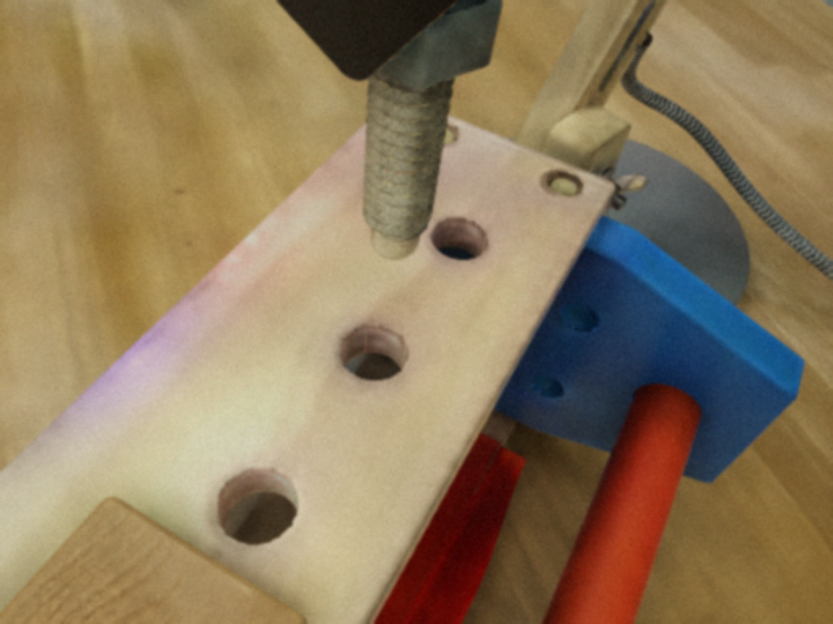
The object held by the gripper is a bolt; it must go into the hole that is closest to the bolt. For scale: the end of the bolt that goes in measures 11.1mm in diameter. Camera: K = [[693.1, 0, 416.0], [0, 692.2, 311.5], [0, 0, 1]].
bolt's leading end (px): [394, 242]
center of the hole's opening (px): [374, 351]
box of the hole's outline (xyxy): [341, 325, 407, 379]
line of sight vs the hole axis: 35°
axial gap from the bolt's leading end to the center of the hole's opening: 34 mm
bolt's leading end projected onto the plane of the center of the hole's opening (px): [383, 354]
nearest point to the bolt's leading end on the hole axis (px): [383, 239]
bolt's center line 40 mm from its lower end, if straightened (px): [415, 26]

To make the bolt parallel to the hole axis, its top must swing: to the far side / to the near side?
far side
